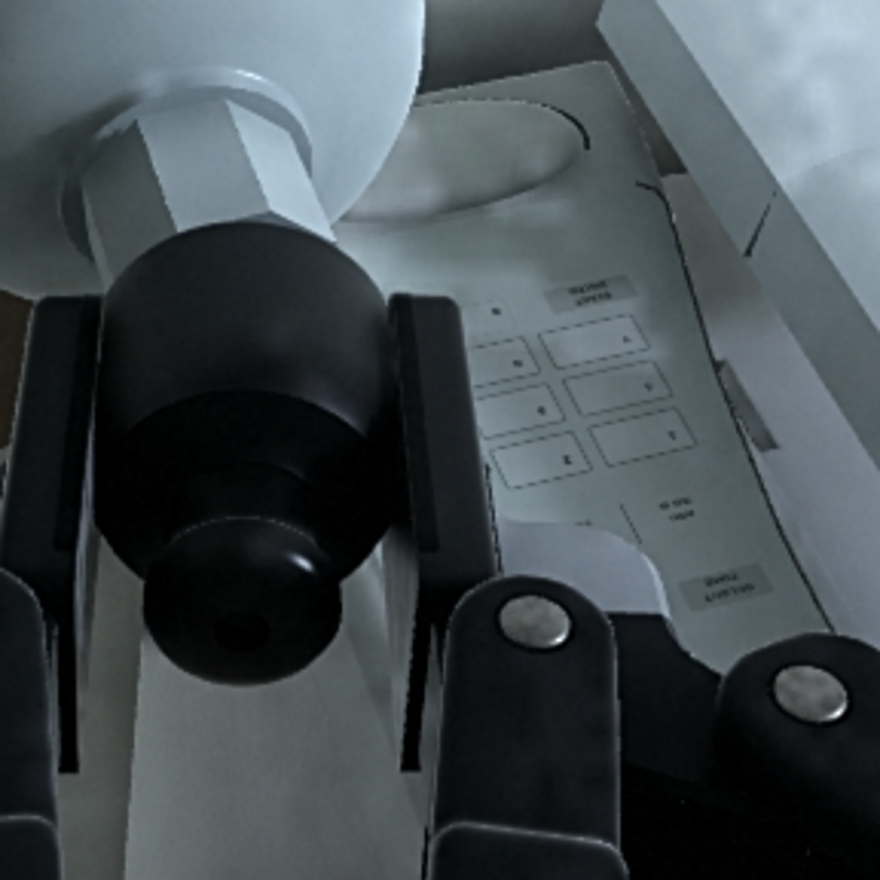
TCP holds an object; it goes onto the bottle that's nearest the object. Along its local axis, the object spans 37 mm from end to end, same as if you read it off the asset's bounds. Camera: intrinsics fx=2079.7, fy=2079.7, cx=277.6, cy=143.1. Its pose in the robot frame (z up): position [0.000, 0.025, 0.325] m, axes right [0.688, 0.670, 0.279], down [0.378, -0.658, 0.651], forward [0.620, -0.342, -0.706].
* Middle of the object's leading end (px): (244, 337)
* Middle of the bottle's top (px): (230, 300)
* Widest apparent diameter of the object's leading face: 299 px
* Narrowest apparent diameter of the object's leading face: 236 px
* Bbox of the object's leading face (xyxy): [94, 215, 393, 451]
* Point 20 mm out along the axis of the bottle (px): (291, 462)
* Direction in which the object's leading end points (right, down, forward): [-0.01, -0.54, 0.84]
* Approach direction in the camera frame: [-0.28, -0.65, 0.71]
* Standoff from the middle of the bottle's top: 4.8 mm
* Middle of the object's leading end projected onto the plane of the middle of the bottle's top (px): (230, 300)
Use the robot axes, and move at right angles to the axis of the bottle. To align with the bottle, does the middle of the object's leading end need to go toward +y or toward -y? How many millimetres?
0.0 mm
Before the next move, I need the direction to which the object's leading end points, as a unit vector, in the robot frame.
[0.31, 0.06, -0.95]
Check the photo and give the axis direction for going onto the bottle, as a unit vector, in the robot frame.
[0.00, 0.00, -1.00]
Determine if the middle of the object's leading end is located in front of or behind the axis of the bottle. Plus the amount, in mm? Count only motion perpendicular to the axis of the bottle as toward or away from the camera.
0.0 mm
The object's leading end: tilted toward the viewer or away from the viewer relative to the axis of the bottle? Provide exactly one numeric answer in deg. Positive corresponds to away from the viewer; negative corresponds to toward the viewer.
+14
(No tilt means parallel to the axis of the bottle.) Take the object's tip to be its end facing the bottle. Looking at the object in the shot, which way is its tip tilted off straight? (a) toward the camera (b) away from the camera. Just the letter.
b
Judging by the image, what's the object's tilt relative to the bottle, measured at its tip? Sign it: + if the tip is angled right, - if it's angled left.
13°
